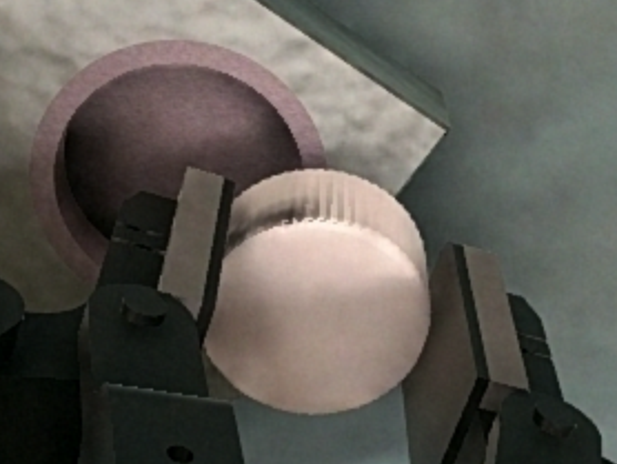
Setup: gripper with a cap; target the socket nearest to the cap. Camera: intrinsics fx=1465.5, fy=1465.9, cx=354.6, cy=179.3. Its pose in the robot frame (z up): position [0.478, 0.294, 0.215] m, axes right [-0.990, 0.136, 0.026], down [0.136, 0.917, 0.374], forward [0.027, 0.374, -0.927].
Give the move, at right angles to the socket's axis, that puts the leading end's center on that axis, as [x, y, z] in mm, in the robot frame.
[18.1, -13.2, 0.0]
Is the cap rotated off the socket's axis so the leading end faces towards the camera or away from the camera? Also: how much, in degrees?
Towards, 5 deg
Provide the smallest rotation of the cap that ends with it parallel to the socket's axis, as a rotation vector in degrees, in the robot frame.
[5, -2, 0]
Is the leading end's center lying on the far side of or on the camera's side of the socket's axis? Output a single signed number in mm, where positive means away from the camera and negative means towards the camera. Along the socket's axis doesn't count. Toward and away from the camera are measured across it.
+8.1
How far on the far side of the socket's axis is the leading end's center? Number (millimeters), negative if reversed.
+8.1
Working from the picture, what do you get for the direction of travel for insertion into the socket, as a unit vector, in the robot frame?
[0.00, 0.00, -1.00]
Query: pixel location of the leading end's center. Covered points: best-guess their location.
(315, 262)
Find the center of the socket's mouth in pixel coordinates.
(179, 183)
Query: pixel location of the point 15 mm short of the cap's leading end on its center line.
(314, 318)
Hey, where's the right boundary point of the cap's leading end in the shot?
(424, 273)
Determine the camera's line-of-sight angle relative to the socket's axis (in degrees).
23 deg
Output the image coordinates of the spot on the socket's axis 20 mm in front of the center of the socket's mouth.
(166, 239)
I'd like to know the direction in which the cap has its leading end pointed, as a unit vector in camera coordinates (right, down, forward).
[-0.01, -0.46, 0.89]
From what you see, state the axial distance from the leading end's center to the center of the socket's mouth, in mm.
5.2 mm
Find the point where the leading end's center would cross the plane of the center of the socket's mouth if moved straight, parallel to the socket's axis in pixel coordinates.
(315, 247)
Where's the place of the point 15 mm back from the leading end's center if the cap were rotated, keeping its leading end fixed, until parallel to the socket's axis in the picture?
(316, 309)
